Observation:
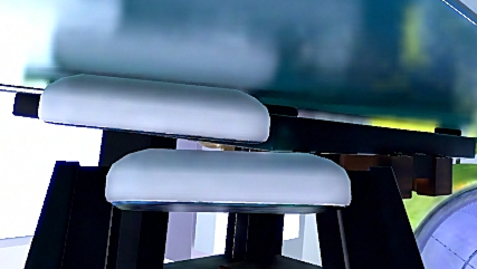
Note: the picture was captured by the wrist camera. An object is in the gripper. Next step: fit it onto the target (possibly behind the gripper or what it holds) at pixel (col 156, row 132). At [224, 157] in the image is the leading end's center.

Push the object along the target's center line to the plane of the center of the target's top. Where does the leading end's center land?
[226, 139]
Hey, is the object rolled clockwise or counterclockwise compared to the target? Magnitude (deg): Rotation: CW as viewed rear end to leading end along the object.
1° clockwise
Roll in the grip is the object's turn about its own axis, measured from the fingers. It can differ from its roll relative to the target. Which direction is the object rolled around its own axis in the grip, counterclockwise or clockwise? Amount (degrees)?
2° clockwise
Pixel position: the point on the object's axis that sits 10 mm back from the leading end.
[224, 206]
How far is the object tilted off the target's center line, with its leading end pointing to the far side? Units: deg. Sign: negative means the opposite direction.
11
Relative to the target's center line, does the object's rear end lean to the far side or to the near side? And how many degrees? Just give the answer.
11° to the near side
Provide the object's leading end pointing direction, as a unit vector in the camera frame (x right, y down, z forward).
[0.02, -0.93, 0.36]
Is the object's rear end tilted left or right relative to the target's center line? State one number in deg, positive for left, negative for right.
-4
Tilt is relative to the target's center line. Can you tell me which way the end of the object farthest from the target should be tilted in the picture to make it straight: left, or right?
Left
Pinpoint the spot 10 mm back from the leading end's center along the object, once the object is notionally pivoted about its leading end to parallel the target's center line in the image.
[220, 205]
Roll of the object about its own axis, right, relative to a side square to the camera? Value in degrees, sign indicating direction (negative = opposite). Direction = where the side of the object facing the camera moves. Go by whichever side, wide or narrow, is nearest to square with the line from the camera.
6
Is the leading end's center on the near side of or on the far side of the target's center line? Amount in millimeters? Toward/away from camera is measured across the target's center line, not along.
Hard to tell from this view: somewhere between 11.0 mm to the near side and 5.0 mm to the far side. I'd look again from closer, or from another side.
